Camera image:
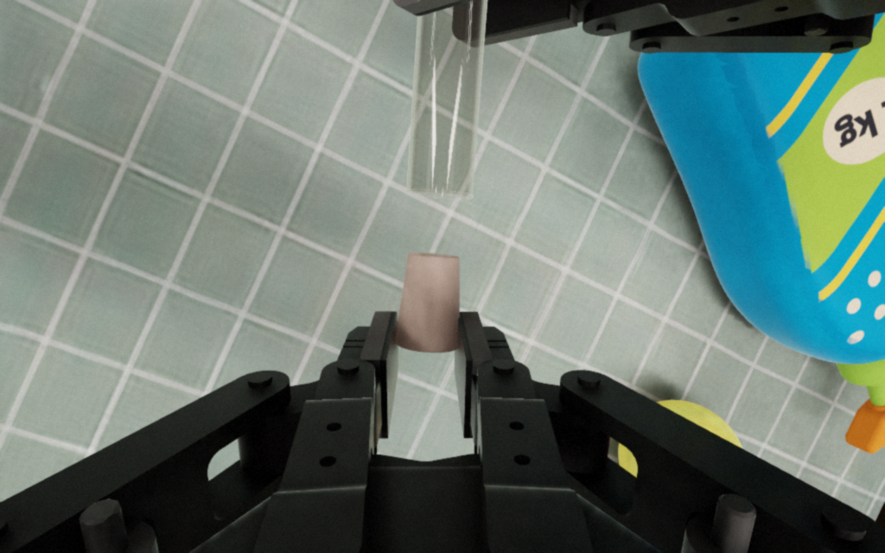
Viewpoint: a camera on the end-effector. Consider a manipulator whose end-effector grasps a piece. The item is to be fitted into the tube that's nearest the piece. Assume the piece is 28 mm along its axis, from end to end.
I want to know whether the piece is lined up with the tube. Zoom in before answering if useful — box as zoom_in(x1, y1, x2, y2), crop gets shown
zoom_in(350, 170, 570, 390)
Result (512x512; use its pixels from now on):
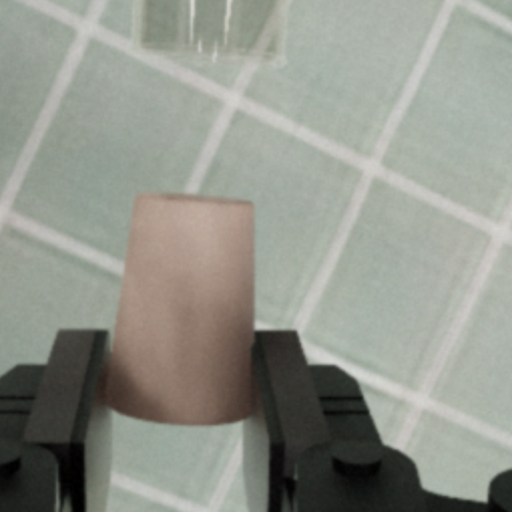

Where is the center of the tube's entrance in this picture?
(207, 61)

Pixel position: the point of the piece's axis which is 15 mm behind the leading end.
(186, 312)

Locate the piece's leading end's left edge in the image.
(134, 192)

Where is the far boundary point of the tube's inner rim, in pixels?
(206, 65)

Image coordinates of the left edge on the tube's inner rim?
(138, 56)

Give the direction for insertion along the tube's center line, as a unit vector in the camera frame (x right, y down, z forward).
[0.07, -0.99, -0.10]

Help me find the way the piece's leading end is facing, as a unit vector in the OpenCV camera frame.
[0.08, -0.99, -0.09]

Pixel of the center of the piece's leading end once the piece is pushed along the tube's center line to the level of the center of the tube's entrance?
(204, 63)

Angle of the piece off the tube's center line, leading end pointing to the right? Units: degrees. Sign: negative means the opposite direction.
0

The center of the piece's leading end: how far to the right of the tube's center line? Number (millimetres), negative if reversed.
-0.3

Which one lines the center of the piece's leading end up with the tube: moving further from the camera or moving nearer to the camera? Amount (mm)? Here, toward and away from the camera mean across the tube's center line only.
Can't tell exactly from this view: probably between 13.0 mm nearer and 6.0 mm further. A closer look or another angle would help.
